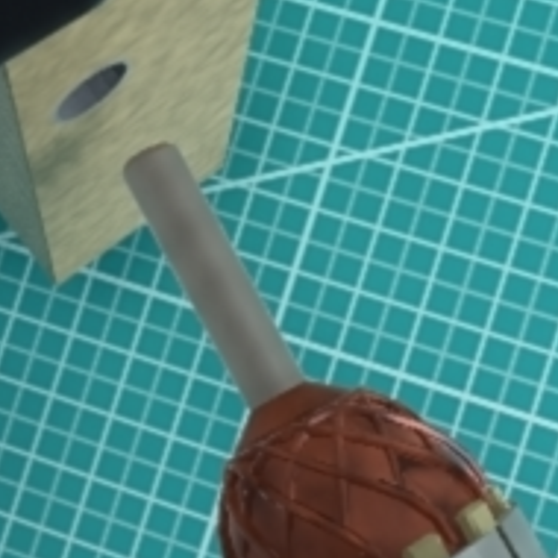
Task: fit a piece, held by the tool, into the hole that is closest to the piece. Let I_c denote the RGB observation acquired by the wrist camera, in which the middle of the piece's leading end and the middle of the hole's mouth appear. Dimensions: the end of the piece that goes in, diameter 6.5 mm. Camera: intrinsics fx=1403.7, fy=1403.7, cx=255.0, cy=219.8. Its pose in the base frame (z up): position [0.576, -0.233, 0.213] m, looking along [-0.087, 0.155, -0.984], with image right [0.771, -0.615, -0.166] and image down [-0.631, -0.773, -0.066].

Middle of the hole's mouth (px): x=91, y=91
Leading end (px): x=145, y=154
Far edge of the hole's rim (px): x=99, y=101
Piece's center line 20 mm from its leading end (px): x=237, y=322
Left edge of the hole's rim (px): x=56, y=119
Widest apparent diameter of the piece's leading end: 64 px
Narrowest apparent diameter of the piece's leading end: 13 px
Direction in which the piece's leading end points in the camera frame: [-0.48, -0.87, 0.13]
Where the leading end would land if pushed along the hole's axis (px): x=101, y=98
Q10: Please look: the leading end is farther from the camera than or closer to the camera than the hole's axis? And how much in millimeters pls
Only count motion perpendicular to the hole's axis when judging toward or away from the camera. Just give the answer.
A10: 3.9 mm farther
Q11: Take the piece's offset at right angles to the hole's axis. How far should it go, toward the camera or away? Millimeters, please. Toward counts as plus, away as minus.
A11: +3.9 mm
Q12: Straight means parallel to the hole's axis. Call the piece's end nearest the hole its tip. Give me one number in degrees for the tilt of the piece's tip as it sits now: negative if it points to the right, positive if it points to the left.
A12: -9°
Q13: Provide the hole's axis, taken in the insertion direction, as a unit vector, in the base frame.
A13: [0.00, 1.00, 0.00]
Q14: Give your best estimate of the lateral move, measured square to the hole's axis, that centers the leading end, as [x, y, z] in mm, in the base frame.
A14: [0.1, 0.0, 3.9]
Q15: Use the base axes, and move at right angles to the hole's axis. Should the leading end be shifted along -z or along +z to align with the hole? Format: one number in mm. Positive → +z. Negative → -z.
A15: 3.9
